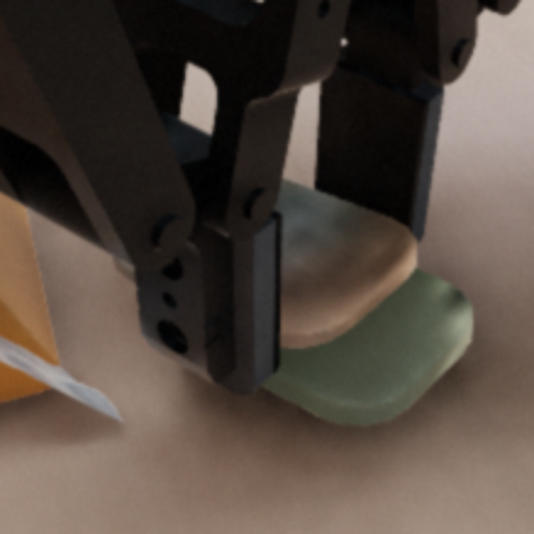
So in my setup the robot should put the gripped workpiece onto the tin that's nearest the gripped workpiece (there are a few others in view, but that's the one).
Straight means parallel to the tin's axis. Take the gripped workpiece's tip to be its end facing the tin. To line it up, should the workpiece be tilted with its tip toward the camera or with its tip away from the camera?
Tilt it 2° with its tip away from the camera.
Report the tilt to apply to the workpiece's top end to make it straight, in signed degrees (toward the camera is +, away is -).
+2°
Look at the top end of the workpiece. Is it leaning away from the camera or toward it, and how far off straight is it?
Away from the camera, 2 degrees
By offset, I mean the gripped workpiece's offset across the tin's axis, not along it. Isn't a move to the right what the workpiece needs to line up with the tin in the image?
Yes
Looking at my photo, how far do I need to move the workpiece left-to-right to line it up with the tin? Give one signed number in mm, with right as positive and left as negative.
+10 mm
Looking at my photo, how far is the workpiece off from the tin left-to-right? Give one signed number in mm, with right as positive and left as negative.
-10 mm
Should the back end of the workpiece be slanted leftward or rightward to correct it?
It should be slanted rightward.
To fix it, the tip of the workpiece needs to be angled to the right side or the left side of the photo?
It needs to be angled to the left side.
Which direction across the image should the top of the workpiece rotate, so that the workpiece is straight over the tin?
Right
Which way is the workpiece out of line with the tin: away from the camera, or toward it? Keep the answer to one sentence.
It is out of line away from the camera.
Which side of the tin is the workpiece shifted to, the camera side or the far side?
The far side, 8 mm.
